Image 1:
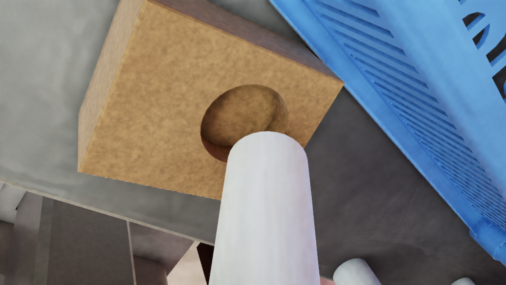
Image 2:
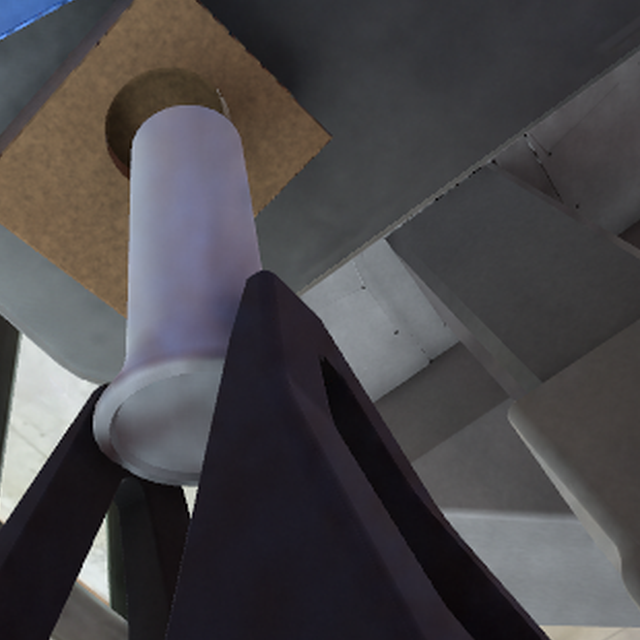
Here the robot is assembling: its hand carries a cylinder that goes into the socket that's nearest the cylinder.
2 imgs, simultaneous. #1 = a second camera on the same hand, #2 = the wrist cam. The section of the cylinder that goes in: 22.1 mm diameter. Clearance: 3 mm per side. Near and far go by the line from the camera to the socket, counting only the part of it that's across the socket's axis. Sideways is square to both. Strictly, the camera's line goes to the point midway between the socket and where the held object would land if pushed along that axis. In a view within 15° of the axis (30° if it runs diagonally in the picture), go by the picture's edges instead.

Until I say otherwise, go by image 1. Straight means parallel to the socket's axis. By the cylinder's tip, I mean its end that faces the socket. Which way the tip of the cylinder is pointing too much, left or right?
It points too much to the right.

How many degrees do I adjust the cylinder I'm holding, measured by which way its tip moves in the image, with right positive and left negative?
-19.1°

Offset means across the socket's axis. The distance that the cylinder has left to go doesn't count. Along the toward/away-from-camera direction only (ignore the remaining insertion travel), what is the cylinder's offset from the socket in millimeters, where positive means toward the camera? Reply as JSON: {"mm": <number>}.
{"mm": -2}

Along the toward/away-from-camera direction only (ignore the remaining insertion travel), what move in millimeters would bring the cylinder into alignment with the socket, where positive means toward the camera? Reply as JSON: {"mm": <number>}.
{"mm": 2}
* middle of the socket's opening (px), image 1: (245, 126)
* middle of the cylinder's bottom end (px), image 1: (267, 163)
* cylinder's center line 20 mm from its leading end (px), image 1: (266, 215)
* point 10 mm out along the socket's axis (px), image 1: (256, 144)
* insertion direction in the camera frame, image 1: [-0.31, -0.54, 0.78]
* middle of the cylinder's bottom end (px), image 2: (187, 150)
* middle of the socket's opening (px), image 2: (168, 132)
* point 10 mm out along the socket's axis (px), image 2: (173, 144)
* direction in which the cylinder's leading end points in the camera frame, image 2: [-0.06, -0.70, 0.71]
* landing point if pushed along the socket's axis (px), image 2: (177, 130)
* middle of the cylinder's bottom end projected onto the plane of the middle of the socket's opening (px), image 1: (248, 130)

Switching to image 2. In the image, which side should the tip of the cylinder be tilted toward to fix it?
Left

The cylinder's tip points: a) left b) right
b
